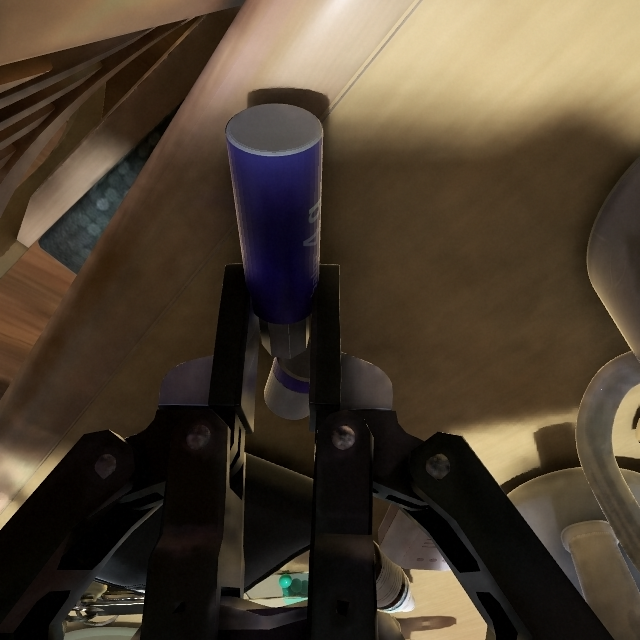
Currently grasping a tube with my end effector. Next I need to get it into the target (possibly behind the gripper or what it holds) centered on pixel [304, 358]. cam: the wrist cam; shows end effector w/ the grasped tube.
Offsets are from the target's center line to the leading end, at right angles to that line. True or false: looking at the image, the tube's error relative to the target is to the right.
False
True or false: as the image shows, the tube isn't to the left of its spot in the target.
False
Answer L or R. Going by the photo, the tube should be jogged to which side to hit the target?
R
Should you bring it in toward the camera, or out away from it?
Out away from it
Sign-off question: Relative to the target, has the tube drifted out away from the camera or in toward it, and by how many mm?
In toward the camera, 5 mm
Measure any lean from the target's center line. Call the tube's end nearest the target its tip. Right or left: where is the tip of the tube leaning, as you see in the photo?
right
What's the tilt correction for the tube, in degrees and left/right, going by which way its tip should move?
12° left
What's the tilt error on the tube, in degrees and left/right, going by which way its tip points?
12° right
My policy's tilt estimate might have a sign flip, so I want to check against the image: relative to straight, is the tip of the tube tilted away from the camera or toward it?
The tip is tilted away from the camera.
